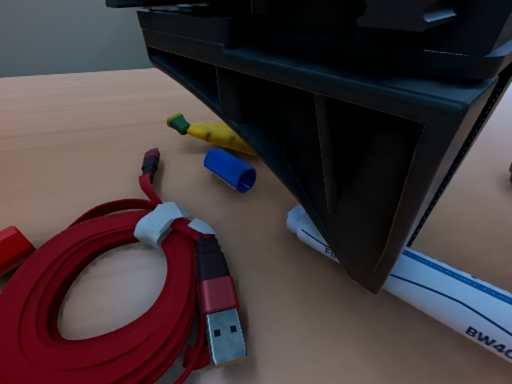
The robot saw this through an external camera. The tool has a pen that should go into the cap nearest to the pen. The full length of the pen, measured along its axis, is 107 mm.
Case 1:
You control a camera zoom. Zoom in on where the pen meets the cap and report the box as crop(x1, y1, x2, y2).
crop(210, 140, 330, 260)
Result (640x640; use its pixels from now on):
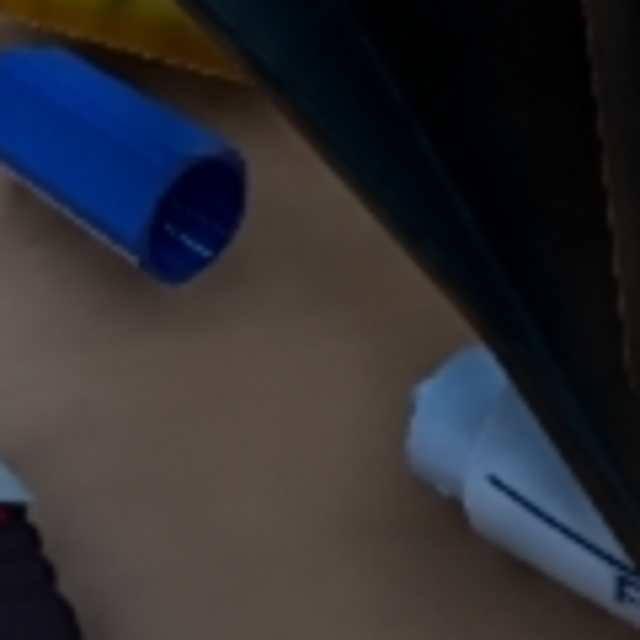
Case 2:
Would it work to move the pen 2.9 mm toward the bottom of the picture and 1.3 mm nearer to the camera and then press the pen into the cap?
No. That move goes the wrong way. Tilt the pen's tail end 5 degrees toward the bottom of the picture and 9 degrees further from the camera, pivoting on its leading end. Move the pen 2.9 mm toward the top of the picture and 1.3 mm nearer to the camera. Then slide it straight in.
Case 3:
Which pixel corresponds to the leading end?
(413, 393)
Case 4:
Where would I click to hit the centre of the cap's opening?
(196, 217)
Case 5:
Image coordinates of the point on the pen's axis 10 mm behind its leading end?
(496, 435)
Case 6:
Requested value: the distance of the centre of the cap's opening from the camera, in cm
14.7 cm
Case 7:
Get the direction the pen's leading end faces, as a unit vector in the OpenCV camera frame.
[-0.68, -0.34, 0.65]
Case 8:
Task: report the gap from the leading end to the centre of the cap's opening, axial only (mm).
31.9
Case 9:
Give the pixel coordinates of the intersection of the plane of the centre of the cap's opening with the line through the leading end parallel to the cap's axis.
(187, 243)
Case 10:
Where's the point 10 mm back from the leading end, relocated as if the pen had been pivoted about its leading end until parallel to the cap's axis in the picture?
(496, 447)
